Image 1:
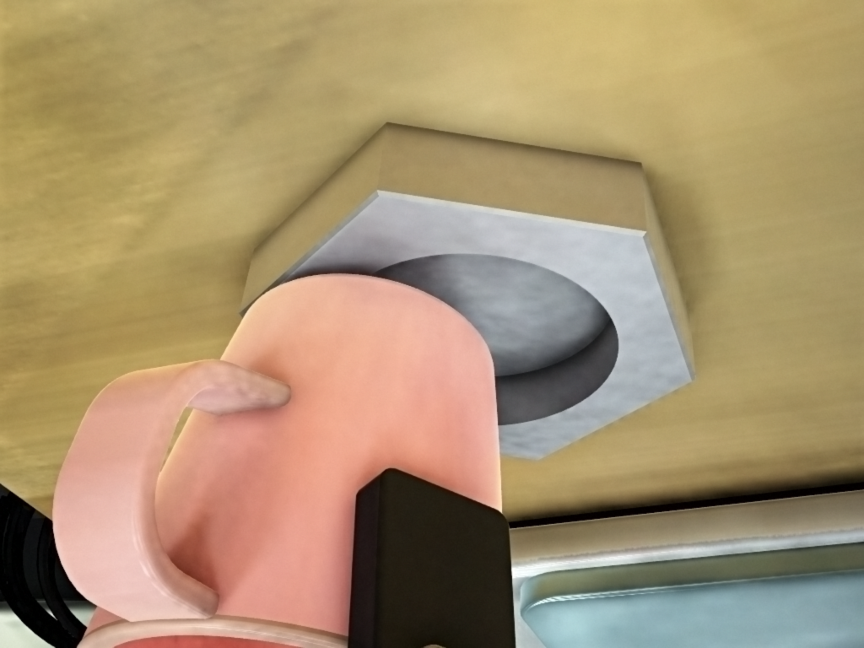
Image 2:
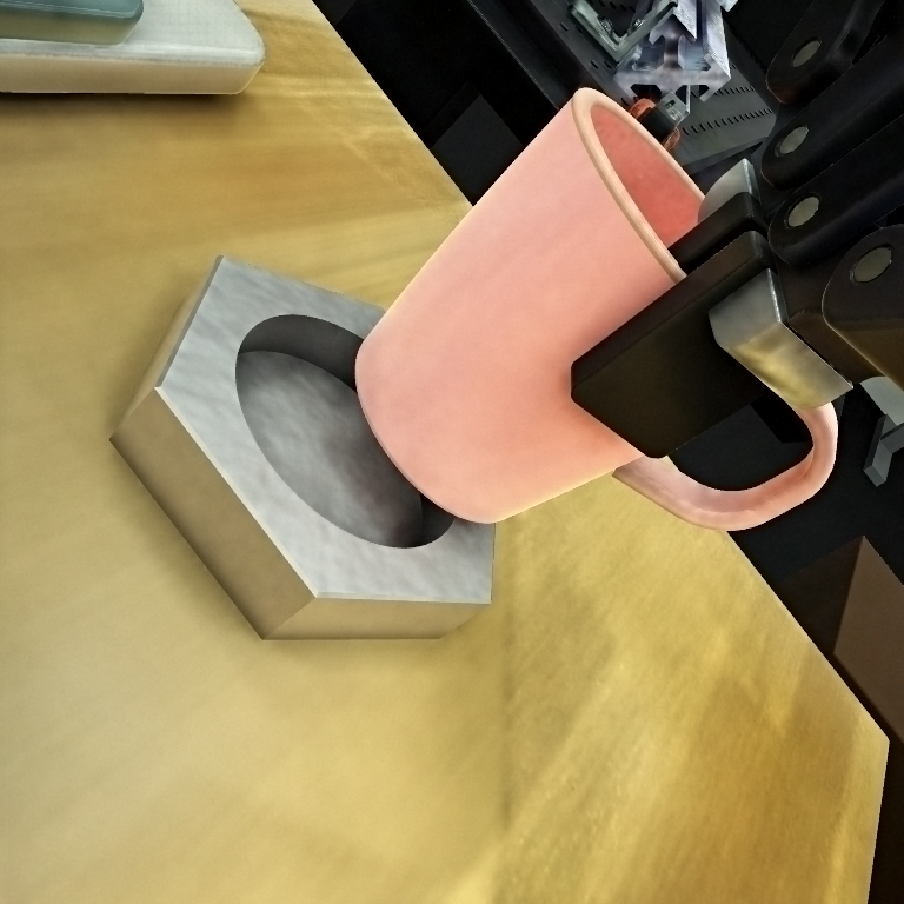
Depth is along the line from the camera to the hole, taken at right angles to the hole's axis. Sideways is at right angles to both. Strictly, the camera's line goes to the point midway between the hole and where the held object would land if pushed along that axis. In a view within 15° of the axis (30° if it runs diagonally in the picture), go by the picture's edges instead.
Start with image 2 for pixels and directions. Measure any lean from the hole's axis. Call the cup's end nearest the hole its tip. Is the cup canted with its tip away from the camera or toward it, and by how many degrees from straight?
Tip toward the camera, 3°
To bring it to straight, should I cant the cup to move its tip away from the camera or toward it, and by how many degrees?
Tip away from the camera, 3°
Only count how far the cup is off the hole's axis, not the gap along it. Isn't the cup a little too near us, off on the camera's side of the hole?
No
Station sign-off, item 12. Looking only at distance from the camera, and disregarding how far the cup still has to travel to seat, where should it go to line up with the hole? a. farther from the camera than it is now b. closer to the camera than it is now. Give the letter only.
b
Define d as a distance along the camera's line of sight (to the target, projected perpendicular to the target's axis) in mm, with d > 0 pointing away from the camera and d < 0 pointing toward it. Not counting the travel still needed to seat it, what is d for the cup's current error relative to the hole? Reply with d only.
15.7
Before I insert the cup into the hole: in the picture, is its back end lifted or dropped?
Dropped
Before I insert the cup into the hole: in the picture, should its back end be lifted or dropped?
Lifted
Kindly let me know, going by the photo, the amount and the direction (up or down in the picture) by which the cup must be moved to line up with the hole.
Up, 11.2 mm
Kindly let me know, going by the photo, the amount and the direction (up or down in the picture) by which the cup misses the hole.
Down, 11.2 mm
